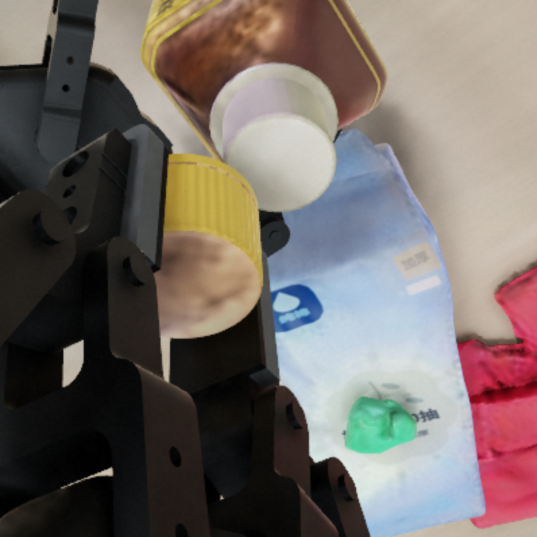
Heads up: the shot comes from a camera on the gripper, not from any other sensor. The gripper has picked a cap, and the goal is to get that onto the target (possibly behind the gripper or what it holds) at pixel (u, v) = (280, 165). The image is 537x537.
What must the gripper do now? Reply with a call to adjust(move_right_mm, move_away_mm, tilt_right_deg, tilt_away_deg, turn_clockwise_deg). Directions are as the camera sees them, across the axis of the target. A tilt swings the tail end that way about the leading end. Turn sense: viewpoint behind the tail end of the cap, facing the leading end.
adjust(21.5, -4.6, -1, -10, 0)
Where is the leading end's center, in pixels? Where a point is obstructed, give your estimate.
(183, 212)
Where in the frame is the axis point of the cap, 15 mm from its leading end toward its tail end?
(182, 262)
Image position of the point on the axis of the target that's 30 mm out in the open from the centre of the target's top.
(291, 242)
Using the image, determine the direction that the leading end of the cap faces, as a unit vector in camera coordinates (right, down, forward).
[0.00, -0.62, 0.78]
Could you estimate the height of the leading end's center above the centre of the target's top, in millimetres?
11
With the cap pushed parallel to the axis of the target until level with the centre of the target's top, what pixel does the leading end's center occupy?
(185, 186)
